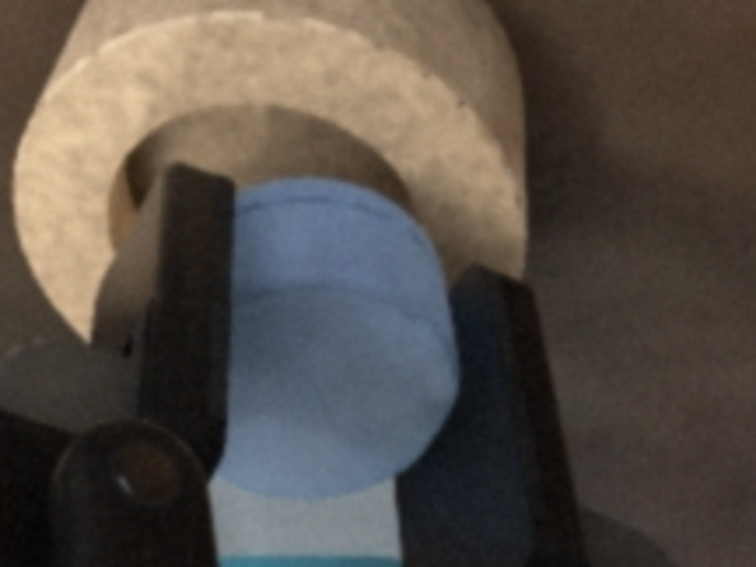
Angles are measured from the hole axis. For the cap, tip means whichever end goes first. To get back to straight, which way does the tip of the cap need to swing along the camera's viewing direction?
Toward the camera

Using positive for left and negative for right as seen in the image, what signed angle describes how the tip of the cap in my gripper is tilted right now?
9.3°

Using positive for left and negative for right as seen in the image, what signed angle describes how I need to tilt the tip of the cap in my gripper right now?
-9.3°

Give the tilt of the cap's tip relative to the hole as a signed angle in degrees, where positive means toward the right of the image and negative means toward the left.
-9.3°

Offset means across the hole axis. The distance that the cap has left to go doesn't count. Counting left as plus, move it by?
5.4 mm
